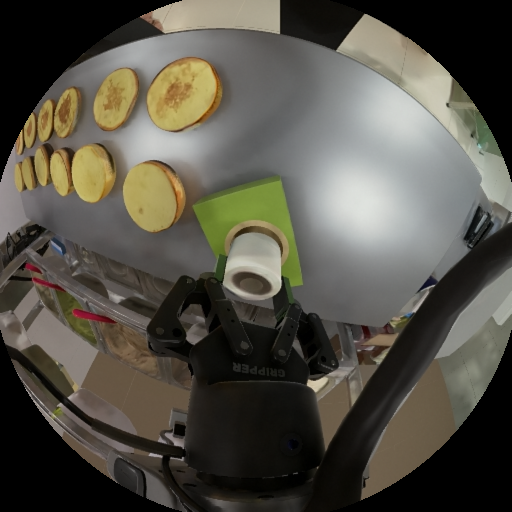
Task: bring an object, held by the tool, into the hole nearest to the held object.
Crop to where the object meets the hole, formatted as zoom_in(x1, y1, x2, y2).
zoom_in(200, 180, 320, 300)
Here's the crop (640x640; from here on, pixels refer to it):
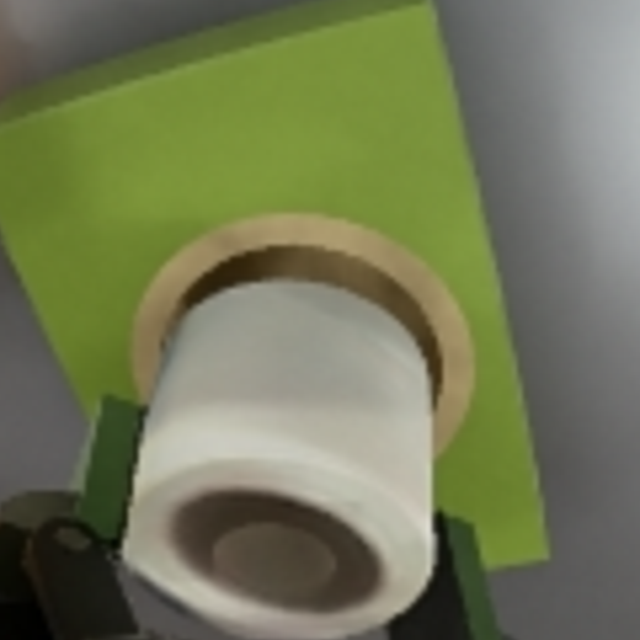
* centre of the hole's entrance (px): (300, 373)
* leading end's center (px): (293, 384)
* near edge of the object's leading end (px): (314, 279)
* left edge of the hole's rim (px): (160, 347)
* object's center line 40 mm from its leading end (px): (277, 533)
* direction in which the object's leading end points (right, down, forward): [0.07, -0.70, 0.71]
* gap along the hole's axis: 6.2 mm
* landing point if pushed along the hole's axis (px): (296, 368)

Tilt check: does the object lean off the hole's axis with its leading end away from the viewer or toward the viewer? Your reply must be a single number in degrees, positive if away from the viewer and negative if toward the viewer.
-9.4
